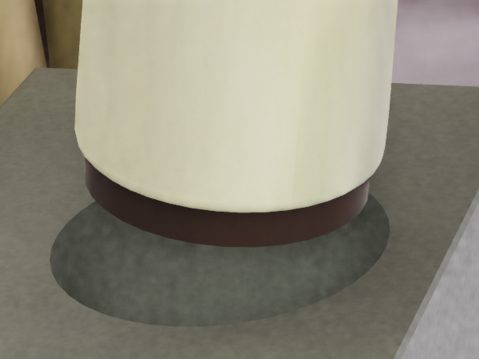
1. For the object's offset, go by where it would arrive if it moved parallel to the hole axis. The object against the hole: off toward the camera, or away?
toward the camera
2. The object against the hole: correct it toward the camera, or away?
away
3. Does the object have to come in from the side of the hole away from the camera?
No
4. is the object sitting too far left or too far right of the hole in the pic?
too far right
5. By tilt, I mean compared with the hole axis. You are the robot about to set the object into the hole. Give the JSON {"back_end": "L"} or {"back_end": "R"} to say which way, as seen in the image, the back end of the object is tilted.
{"back_end": "R"}
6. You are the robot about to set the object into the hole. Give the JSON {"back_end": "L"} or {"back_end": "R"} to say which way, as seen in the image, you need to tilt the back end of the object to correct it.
{"back_end": "L"}
